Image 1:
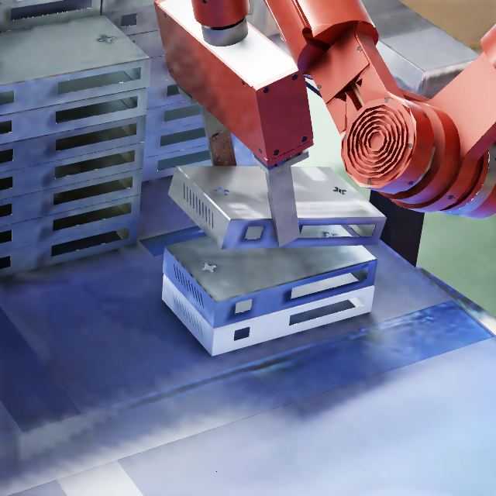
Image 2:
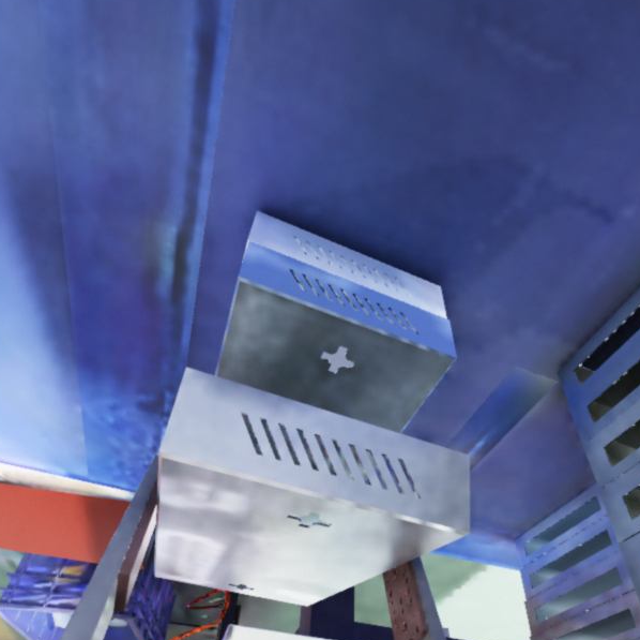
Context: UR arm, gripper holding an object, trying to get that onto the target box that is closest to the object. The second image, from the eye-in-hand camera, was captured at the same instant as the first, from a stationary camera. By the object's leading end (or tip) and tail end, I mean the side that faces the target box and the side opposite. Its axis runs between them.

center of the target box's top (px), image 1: (271, 252)
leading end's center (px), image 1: (273, 219)
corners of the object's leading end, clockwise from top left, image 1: (167, 194), (320, 193), (377, 245), (220, 249)
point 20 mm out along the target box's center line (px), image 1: (273, 233)
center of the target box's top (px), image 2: (291, 450)
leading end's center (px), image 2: (275, 502)
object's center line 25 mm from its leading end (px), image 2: (265, 555)
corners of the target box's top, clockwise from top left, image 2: (237, 276), (458, 359), (320, 542), (181, 510)
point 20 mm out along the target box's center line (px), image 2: (287, 480)
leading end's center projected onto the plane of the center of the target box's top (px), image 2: (284, 441)
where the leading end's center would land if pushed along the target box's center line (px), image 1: (269, 256)
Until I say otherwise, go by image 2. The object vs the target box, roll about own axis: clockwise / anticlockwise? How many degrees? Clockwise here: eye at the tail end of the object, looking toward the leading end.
0 degrees
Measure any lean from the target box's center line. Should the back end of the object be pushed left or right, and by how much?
Right, 3°
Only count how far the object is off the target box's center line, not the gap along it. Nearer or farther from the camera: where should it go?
farther
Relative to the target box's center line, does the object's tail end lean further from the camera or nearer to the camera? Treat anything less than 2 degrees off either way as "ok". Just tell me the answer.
further
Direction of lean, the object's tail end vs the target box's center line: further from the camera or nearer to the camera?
further
